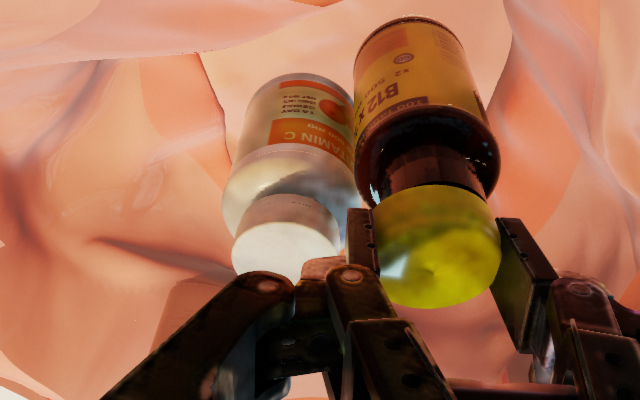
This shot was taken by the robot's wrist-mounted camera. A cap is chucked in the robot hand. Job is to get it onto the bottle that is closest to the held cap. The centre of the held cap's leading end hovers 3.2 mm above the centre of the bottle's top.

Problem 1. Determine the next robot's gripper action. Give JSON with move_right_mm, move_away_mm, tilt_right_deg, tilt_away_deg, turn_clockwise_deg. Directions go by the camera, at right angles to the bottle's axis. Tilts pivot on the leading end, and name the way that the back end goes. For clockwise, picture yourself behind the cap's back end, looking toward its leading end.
{"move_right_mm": 2.8, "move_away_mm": -0.7, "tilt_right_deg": 0, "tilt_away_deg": -4, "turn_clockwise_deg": 0}

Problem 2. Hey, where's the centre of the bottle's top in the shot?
(435, 223)

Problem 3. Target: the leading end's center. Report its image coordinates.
(427, 233)

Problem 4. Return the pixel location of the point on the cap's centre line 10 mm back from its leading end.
(431, 258)

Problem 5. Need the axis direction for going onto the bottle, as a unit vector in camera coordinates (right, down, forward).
[0.04, -0.64, 0.77]

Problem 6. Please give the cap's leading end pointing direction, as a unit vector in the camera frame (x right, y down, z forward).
[0.03, -0.69, 0.72]

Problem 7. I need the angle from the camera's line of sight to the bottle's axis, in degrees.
43

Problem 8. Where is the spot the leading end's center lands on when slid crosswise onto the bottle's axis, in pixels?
(436, 230)

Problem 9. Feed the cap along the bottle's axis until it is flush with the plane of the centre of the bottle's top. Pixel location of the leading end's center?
(426, 226)

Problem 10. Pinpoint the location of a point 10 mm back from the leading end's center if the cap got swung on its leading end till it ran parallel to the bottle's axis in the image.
(431, 257)
